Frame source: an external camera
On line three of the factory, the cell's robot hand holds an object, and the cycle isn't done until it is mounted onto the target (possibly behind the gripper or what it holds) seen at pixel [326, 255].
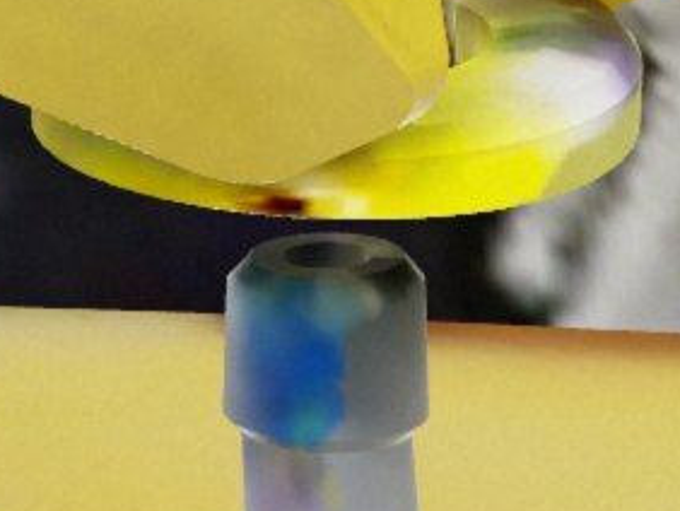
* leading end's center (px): (341, 124)
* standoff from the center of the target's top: 9.3 mm
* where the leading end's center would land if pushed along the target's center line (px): (342, 272)
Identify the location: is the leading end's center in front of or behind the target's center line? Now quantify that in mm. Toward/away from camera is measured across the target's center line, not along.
3.3 mm in front
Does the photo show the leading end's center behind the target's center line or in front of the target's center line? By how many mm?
3.3 mm in front
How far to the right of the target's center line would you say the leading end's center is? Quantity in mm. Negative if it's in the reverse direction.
0.9
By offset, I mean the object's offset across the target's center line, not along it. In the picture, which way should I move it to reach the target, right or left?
left
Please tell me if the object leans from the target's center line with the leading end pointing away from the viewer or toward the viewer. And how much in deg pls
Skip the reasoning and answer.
1° away
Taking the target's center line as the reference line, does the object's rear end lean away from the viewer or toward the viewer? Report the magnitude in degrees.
1° toward
